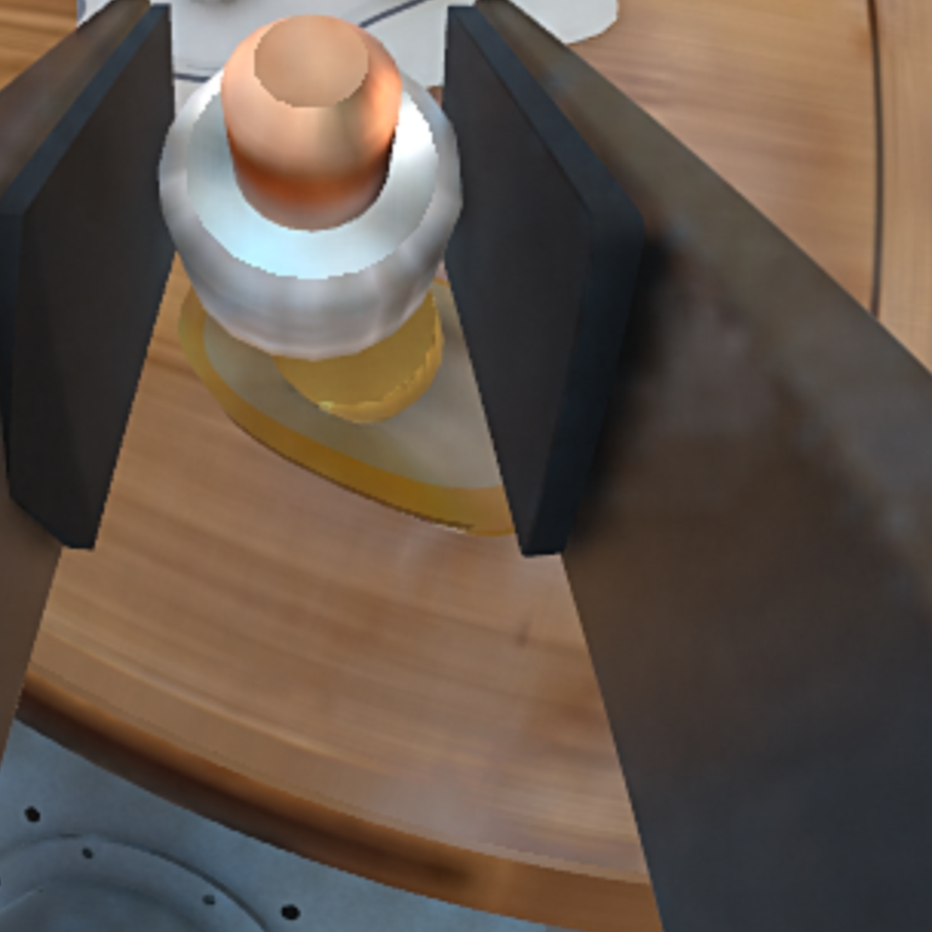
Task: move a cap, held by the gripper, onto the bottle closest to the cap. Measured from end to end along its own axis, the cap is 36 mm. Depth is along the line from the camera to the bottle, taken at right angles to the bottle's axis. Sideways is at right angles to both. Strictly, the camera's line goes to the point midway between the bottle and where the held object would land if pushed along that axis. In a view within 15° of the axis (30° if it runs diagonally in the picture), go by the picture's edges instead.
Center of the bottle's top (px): (349, 320)
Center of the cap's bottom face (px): (311, 234)
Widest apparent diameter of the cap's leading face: 258 px
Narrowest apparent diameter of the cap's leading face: 236 px
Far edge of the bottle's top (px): (306, 253)
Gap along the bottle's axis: 24.6 mm
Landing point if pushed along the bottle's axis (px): (348, 295)
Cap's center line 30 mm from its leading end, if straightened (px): (236, 107)

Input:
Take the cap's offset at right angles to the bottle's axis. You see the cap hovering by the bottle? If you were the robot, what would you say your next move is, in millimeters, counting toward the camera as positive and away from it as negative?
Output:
+3.4 mm

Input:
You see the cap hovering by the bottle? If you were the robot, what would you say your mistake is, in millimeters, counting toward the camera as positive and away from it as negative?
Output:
-3.4 mm

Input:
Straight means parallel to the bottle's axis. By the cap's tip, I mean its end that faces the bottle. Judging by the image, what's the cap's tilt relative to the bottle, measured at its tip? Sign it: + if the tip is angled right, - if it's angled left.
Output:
-11°

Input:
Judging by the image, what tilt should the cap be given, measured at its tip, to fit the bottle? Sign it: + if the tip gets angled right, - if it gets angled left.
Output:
11°
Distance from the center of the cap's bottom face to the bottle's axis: 3.9 mm
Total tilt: 13 degrees
